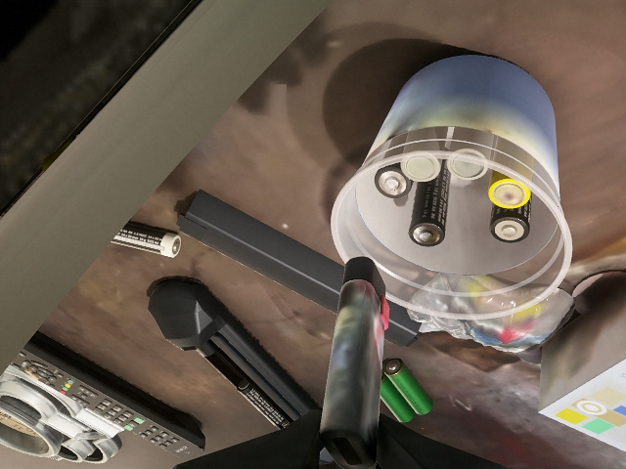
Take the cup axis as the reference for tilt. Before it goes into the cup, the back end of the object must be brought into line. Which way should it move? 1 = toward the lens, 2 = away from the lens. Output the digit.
2
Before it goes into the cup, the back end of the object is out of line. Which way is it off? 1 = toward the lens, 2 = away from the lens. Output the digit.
1
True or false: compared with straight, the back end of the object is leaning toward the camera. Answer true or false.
true
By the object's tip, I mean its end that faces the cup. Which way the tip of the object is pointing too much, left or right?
It points too much to the left.
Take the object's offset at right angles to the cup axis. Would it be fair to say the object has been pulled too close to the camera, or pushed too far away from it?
pulled
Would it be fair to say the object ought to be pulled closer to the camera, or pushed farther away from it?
pushed
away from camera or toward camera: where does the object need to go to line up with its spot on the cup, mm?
away from camera, 17.5 mm
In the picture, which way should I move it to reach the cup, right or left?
right
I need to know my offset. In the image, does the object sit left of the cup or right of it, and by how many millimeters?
Left of it, 21.3 mm
